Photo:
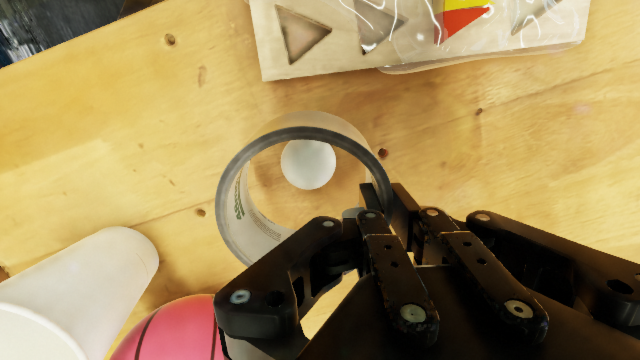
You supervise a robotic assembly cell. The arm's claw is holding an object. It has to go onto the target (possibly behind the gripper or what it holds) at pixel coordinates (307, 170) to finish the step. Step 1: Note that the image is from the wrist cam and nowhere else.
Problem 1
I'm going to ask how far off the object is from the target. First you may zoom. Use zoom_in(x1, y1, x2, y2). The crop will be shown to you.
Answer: zoom_in(210, 70, 400, 260)
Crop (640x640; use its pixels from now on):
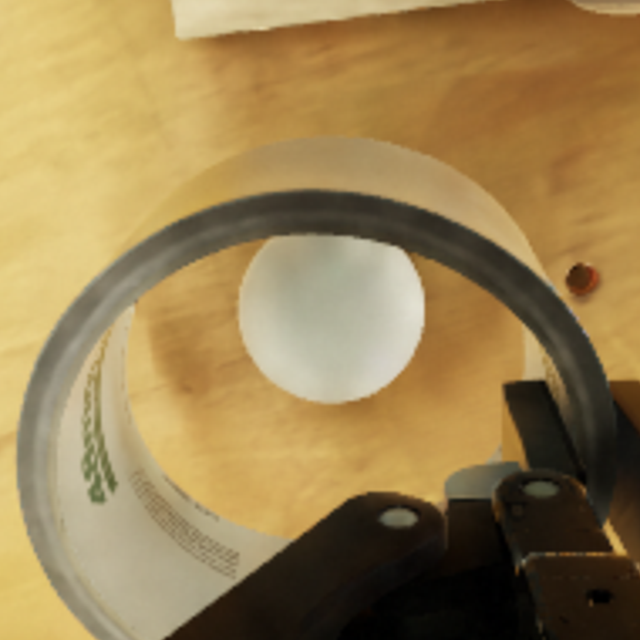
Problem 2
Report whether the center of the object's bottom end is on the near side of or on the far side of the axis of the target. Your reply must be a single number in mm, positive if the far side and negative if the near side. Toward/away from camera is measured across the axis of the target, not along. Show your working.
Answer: Leading end at (322, 365), target at (328, 337)
Gap along the axis ≈ 2.6 mm
Pushed straight on, it lands at (322, 361)
Its miss has a component of 24.8 px to the far side
Scale that way ≈ 4.81 px/mm
Offset = 24.8 / 4.81 = 5.2 mm
Answer: 5.2
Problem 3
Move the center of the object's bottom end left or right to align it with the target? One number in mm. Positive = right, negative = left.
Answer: 0.6
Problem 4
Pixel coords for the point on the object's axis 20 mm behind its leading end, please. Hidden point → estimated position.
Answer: (317, 406)
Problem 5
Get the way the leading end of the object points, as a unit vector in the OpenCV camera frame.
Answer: [0.00, -0.37, 0.93]
